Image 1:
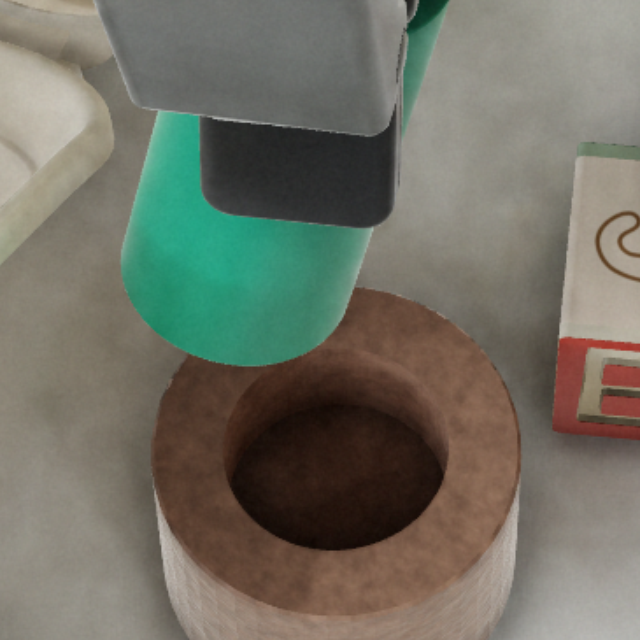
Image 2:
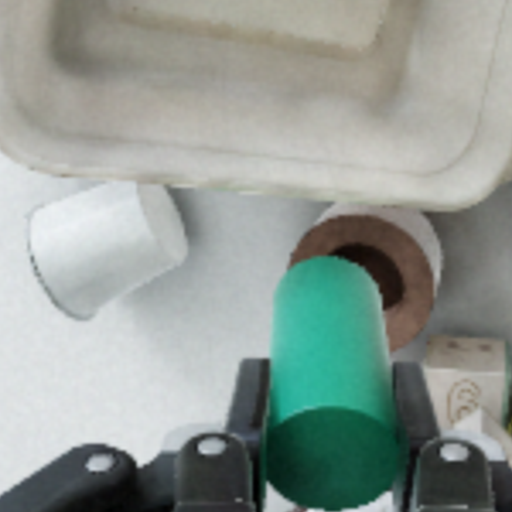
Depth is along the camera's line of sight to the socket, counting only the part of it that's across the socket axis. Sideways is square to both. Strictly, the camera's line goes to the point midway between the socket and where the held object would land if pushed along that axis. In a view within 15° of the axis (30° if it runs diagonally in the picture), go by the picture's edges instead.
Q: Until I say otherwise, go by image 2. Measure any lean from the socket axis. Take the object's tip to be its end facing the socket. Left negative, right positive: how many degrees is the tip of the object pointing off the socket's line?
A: -15.6°
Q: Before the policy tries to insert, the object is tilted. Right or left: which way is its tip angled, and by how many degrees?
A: Left, 15.6 degrees
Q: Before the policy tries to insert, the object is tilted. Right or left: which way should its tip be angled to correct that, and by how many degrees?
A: Right, 15.6 degrees
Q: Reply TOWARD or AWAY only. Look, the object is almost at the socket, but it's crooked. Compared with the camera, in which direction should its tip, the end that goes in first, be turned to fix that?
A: AWAY
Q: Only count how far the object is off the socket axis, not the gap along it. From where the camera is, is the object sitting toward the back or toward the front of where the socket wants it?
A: front
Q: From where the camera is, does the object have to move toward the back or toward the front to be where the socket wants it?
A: back
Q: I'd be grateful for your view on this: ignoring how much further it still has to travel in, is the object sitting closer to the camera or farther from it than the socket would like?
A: closer
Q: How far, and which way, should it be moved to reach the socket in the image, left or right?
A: 5.8 mm right
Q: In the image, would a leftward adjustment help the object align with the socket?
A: No
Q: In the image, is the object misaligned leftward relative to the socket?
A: Yes
